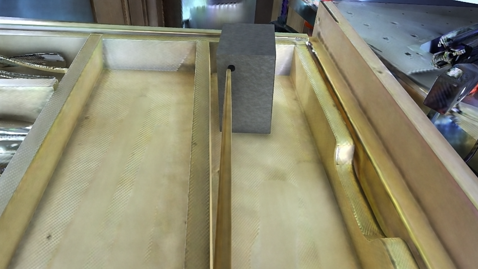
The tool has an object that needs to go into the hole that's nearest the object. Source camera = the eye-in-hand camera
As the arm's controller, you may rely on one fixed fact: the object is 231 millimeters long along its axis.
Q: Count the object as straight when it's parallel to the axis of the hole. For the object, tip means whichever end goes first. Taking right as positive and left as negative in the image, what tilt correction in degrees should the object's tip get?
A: 4°

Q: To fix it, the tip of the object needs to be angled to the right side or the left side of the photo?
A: It needs to be angled to the right side.

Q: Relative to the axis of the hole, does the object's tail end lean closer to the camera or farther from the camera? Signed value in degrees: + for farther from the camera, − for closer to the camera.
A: 1

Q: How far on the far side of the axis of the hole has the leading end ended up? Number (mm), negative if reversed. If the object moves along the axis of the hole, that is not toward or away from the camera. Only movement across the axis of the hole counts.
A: 0

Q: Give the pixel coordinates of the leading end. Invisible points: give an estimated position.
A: (228, 70)

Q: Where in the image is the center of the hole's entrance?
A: (231, 68)

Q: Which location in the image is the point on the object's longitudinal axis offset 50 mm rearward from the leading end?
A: (227, 113)

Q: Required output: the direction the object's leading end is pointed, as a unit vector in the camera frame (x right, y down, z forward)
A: [-0.03, -0.65, 0.76]

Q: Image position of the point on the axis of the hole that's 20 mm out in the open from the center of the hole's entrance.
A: (229, 82)

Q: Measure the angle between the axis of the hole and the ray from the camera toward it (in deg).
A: 28 deg

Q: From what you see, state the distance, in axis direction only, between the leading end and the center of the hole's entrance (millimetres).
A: 4 mm

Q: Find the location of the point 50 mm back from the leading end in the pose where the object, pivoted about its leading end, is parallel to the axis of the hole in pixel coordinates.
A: (221, 112)
